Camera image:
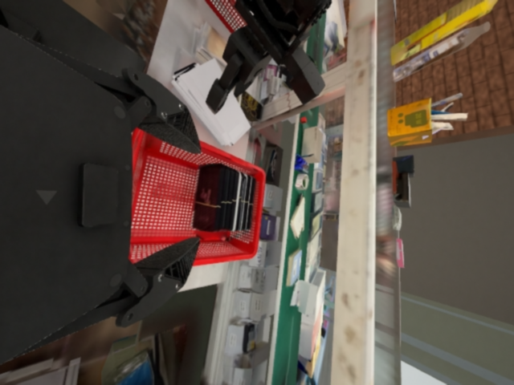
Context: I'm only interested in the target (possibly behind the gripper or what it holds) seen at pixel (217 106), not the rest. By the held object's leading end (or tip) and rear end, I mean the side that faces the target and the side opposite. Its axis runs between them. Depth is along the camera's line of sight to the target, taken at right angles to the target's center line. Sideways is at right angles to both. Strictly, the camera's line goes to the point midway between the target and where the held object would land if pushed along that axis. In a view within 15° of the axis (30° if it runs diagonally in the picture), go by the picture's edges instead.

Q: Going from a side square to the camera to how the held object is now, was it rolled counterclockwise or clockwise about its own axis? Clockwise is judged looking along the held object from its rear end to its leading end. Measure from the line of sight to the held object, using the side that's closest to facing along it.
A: counterclockwise

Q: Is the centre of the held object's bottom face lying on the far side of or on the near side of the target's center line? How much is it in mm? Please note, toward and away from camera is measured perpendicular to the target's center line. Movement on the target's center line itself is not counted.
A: Can't tell exactly from this view: probably between 5.0 mm to the near side and 10.0 mm to the far side. I'd look again from closer, or from another side.

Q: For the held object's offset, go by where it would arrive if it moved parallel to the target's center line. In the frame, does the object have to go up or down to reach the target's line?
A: It has to go up in the frame.

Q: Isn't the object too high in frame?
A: No

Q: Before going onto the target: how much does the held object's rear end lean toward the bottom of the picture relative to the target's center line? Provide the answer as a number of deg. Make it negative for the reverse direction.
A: +4

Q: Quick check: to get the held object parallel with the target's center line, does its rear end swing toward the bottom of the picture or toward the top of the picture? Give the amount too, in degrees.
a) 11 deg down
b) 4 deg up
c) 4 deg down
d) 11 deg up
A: b
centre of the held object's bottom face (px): (224, 104)
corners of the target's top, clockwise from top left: (179, 75), (206, 63), (245, 128), (228, 145)
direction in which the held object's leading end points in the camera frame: [-0.72, -0.07, 0.69]
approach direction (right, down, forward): [-0.72, 0.02, 0.70]

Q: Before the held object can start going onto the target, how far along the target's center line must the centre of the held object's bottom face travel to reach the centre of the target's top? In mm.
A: Unclear at this size: probably 0 to 36 mm. A closer look would settle it.
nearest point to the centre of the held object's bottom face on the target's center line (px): (222, 102)
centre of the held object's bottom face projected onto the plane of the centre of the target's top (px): (220, 107)
